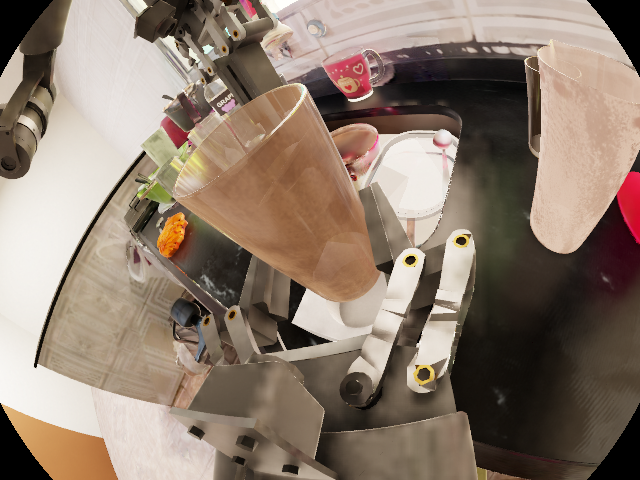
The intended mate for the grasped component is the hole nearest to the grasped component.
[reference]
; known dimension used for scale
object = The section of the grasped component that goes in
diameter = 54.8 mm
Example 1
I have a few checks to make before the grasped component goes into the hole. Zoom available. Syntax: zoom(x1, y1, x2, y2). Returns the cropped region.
zoom(180, 90, 480, 390)
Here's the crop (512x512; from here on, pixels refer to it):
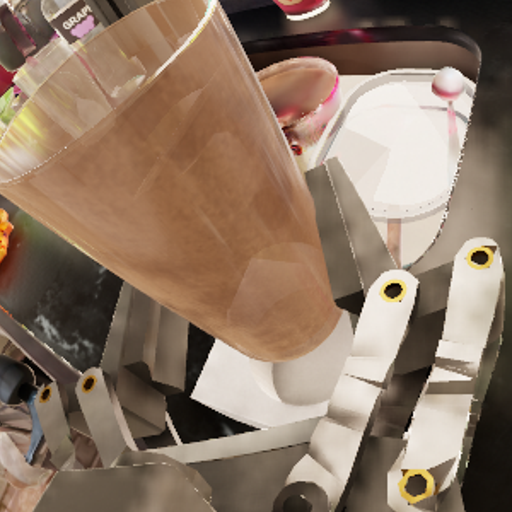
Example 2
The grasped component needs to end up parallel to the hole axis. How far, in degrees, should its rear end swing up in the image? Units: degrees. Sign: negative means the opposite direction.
0
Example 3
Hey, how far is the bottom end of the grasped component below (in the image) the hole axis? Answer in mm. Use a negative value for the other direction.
-6
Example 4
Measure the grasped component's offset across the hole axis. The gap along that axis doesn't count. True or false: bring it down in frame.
True
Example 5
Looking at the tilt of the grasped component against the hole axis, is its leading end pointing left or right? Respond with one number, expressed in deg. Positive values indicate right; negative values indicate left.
1
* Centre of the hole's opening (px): [307, 343]
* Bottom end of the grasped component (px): [284, 302]
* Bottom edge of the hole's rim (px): [312, 405]
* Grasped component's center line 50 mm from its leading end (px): [222, 229]
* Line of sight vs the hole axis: 29°
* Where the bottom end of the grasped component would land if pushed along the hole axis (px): [306, 330]
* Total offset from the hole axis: 6 mm
